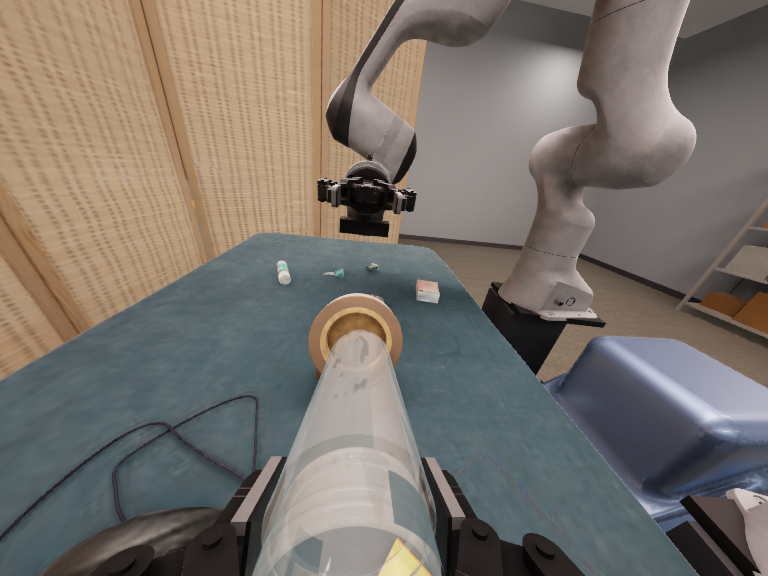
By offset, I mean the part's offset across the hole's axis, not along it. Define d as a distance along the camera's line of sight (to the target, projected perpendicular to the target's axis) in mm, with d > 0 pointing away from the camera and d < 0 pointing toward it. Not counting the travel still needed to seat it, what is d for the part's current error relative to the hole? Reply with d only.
16.6
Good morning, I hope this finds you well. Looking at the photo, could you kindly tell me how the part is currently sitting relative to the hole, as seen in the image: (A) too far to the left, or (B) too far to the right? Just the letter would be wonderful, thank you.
B
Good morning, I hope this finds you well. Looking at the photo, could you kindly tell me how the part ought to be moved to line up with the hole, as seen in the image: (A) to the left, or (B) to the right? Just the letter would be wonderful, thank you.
A
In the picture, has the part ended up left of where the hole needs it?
No
